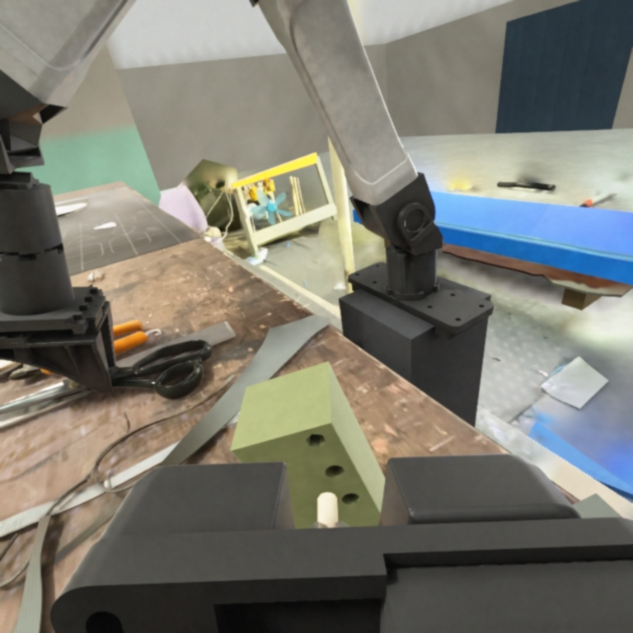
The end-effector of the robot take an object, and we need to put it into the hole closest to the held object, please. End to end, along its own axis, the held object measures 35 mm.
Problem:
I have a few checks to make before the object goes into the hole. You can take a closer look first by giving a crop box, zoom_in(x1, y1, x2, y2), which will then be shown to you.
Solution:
zoom_in(260, 430, 390, 560)
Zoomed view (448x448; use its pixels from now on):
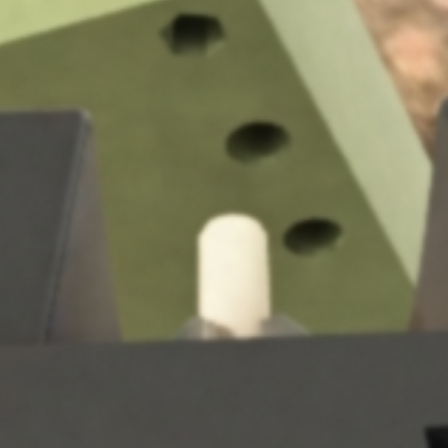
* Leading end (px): (232, 223)
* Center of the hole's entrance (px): (258, 143)
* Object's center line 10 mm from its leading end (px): (234, 313)
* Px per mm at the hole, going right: 7.3
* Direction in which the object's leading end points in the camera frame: [0.00, -0.69, 0.73]
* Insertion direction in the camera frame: [0.00, -0.51, 0.86]
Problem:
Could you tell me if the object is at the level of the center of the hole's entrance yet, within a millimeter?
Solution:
No
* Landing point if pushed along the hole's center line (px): (230, 116)
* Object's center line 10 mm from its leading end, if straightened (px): (235, 304)
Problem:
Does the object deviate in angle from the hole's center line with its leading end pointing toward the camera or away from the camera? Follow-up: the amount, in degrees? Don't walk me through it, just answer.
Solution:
Toward, 13 degrees
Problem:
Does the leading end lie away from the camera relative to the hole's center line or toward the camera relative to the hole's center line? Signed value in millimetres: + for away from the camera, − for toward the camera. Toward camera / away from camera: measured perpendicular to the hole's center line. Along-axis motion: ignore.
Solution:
-6
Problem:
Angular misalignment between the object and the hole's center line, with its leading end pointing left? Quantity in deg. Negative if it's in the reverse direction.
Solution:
-1
